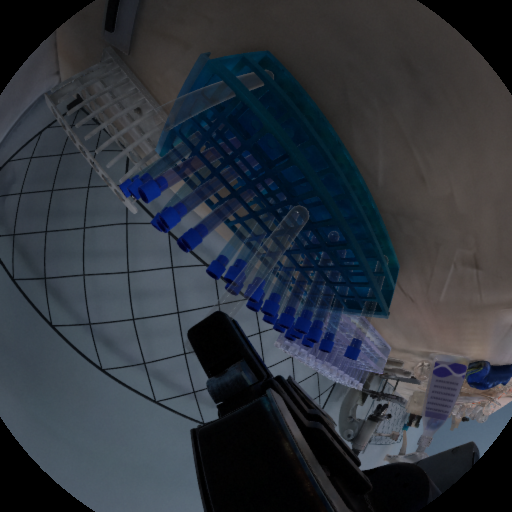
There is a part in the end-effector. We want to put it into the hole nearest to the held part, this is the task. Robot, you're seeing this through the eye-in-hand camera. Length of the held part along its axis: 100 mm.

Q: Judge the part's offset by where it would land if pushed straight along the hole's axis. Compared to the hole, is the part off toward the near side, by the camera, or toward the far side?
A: Toward the near side, 3 mm.
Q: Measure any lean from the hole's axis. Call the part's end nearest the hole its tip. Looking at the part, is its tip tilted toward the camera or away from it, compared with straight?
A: toward
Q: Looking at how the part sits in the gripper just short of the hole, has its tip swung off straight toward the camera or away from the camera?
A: Its tip has swung 10° toward the camera.
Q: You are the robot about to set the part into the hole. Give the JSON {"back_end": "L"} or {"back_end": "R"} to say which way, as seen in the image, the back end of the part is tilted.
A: {"back_end": "L"}
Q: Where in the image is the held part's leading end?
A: (304, 208)
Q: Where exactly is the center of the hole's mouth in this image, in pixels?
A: (314, 211)
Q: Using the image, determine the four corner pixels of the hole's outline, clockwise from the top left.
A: (295, 203), (317, 195), (333, 220), (311, 224)
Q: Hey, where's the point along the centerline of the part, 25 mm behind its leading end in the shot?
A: (280, 239)
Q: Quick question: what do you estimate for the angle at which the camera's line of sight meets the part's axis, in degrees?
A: 58°
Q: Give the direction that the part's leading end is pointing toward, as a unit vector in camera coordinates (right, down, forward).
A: [0.61, -0.76, 0.24]
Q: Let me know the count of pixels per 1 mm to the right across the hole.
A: 1.6
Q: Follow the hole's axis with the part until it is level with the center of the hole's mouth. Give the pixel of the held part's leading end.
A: (307, 202)
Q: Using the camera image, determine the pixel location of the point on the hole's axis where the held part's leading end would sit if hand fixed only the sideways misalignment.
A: (310, 217)
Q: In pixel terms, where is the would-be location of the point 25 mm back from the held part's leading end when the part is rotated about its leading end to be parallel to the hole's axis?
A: (285, 238)
